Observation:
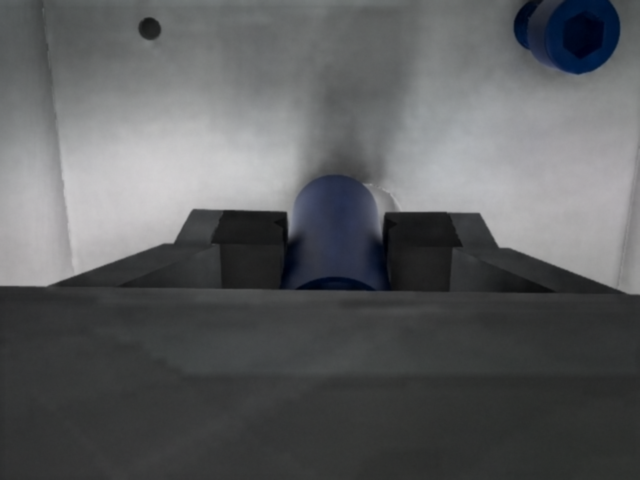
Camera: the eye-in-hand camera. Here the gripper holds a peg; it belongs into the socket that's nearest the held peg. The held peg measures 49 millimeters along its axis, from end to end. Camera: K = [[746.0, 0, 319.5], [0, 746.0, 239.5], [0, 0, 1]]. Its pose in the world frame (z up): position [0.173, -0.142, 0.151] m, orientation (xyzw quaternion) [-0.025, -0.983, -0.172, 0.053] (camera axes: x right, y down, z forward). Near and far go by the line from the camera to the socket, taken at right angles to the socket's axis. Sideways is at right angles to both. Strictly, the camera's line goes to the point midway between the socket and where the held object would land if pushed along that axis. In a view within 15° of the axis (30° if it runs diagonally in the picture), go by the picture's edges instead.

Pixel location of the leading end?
(335, 215)
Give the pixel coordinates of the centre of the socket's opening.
(359, 226)
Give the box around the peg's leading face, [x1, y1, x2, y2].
[292, 173, 378, 255]
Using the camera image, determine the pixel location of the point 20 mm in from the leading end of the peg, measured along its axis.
(335, 253)
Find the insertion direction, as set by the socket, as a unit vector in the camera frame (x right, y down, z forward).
[-0.11, -0.34, 0.94]
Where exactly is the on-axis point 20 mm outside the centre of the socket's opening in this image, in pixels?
(378, 264)
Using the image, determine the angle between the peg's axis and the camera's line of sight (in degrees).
18
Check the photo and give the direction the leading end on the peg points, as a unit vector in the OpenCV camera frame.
[0.02, -0.34, 0.94]
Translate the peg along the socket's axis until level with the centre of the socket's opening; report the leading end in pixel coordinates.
(332, 209)
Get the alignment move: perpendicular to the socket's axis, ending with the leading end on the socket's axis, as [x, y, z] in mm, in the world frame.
[-5.2, 3.9, 0.0]
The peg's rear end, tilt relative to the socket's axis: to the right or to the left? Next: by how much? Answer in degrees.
7° left
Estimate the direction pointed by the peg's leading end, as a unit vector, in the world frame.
[-0.13, 0.00, -0.99]
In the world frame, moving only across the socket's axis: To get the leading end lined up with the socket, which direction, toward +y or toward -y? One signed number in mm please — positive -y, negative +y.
-3.9
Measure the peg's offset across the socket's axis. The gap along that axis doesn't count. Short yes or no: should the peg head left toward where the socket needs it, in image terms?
No
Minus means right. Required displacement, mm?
-3.3 mm
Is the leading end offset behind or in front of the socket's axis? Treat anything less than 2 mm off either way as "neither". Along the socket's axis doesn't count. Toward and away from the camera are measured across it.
In front
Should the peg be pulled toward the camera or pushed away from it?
pushed
